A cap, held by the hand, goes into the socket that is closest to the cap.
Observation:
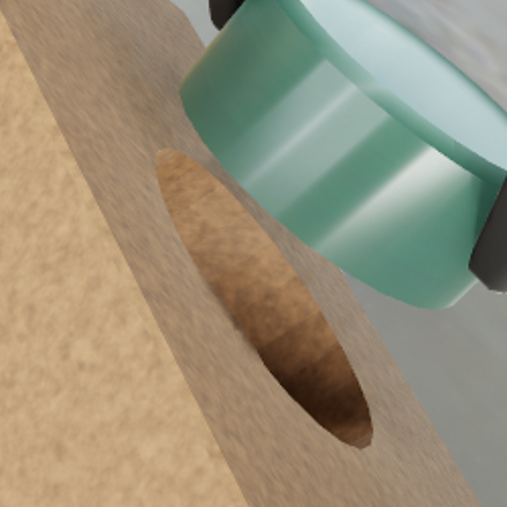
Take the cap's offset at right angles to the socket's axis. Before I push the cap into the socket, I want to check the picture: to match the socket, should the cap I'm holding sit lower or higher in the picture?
lower
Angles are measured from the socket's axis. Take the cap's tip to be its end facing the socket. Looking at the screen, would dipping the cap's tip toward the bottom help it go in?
No
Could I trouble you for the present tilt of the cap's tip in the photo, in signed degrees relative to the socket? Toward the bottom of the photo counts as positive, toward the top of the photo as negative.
+13°
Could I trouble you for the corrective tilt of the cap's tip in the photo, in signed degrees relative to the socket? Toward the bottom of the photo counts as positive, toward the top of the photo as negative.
-13°
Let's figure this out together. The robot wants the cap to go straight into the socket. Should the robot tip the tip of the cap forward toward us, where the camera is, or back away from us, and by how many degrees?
Forward toward us, 8 degrees.
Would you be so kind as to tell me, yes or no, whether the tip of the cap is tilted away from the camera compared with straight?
Yes
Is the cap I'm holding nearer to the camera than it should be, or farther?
It's nearer than it should be.
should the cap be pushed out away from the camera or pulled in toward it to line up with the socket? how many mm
pushed out away from the camera, 1.2 mm
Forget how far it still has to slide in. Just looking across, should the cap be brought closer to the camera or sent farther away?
farther away
